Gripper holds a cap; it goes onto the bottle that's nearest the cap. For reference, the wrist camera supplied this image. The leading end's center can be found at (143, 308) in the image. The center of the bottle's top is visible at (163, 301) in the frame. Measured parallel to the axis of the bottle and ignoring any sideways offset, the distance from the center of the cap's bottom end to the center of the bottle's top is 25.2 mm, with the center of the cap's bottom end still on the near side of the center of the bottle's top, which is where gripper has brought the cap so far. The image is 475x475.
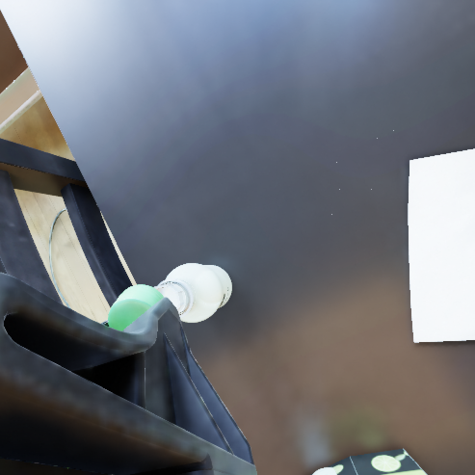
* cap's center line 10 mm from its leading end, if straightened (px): (134, 311)
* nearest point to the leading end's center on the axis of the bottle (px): (147, 306)
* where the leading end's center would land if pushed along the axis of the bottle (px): (160, 303)
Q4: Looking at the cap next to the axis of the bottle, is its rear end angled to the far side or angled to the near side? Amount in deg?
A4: near side, 2 deg
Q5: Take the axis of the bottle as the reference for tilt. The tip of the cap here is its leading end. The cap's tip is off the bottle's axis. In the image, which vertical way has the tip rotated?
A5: Up
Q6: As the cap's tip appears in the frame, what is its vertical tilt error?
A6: Tip tilted up
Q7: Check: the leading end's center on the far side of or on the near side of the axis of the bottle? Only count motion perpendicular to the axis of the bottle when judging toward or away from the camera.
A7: far side
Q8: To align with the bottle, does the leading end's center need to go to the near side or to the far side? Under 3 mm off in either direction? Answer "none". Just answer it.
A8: none
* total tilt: 18 deg
